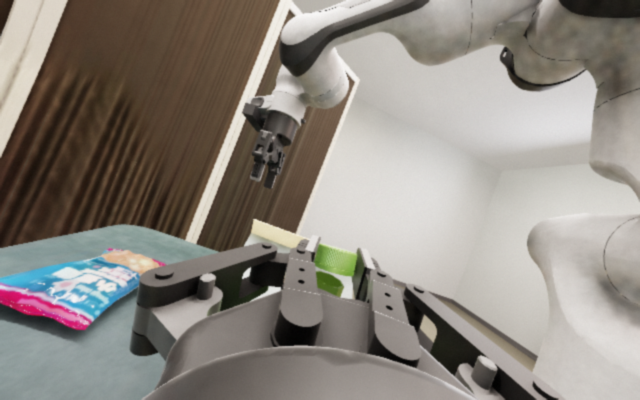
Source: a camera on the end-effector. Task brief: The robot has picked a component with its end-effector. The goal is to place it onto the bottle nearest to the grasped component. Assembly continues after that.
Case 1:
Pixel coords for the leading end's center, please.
(333, 269)
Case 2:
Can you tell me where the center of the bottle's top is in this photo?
(328, 279)
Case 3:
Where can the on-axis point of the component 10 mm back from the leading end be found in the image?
(336, 256)
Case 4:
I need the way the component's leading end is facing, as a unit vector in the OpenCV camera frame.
[-0.26, 0.95, -0.17]
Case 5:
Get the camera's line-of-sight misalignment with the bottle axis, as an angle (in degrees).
71
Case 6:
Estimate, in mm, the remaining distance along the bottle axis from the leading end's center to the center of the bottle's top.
7.1 mm
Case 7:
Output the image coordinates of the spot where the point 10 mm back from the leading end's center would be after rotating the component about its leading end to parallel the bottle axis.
(338, 257)
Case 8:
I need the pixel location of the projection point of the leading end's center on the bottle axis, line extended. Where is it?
(331, 269)
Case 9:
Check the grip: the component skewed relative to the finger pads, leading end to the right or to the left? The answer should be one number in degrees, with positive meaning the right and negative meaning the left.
0
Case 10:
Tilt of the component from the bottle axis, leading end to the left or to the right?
Right
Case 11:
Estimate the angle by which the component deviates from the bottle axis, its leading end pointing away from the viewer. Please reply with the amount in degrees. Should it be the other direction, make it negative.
-8
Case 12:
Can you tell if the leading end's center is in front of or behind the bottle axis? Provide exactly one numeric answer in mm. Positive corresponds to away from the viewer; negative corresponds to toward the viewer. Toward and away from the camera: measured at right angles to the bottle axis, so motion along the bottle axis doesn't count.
1.7
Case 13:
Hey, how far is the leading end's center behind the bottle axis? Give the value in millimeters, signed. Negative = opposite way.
1.7
